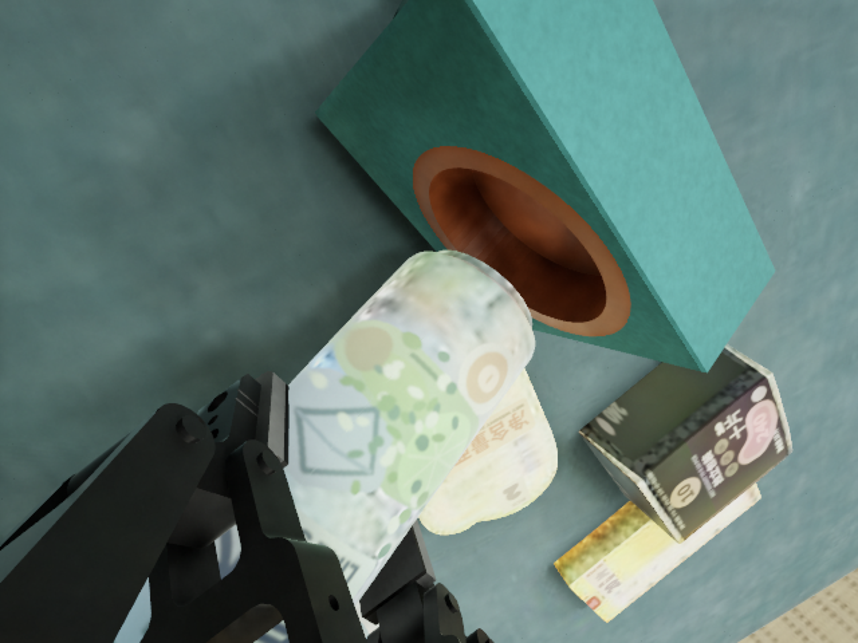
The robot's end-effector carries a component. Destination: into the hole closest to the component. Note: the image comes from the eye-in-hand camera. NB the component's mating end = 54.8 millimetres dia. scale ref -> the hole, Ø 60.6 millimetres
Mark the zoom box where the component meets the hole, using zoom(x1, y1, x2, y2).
zoom(310, 20, 820, 530)
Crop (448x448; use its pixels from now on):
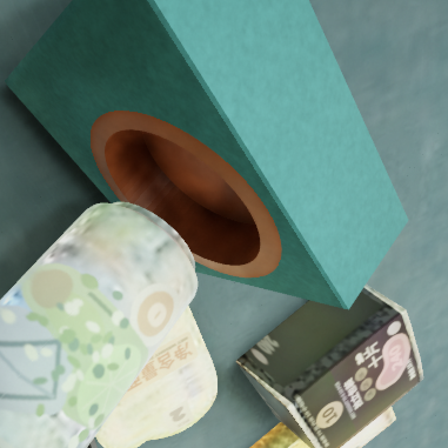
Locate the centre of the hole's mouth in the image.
[176, 204]
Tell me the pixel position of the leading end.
[148, 242]
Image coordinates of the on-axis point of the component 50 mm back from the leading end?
[70, 338]
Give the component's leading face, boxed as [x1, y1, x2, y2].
[105, 200, 196, 279]
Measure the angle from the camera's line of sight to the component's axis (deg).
63 degrees
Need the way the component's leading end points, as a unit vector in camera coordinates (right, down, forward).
[0.61, -0.71, 0.35]
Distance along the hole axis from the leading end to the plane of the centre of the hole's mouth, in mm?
5.4 mm
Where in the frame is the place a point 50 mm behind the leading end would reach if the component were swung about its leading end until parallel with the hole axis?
[68, 339]
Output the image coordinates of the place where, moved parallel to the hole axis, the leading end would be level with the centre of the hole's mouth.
[157, 232]
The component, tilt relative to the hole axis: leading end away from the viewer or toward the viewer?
away
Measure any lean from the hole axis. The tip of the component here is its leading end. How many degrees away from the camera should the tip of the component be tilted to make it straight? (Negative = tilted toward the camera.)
-9°
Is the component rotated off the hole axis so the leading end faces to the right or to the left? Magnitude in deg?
0 degrees
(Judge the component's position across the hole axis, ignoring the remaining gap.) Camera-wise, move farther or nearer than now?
Nearer
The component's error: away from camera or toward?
Away from the camera.
